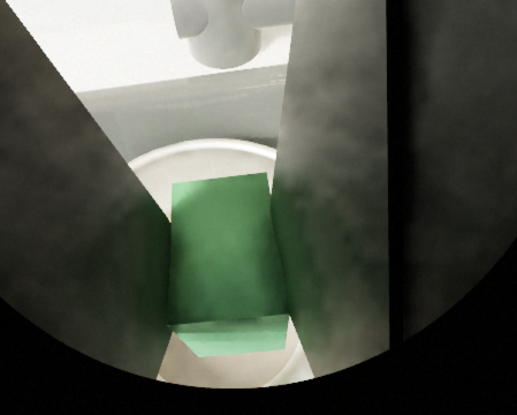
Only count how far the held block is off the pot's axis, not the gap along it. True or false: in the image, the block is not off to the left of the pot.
True

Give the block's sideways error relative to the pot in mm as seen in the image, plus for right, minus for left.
+12.0 mm

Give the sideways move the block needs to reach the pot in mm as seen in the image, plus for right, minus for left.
-12.0 mm

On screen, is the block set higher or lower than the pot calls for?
lower

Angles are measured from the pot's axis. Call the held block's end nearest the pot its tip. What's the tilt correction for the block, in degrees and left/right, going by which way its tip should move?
2° left

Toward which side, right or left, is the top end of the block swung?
left

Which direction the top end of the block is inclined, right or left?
It is inclined to the left.

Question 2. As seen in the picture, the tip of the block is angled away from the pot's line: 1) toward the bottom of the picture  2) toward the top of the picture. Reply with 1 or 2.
1

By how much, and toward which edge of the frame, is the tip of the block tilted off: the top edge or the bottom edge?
7° toward the bottom edge
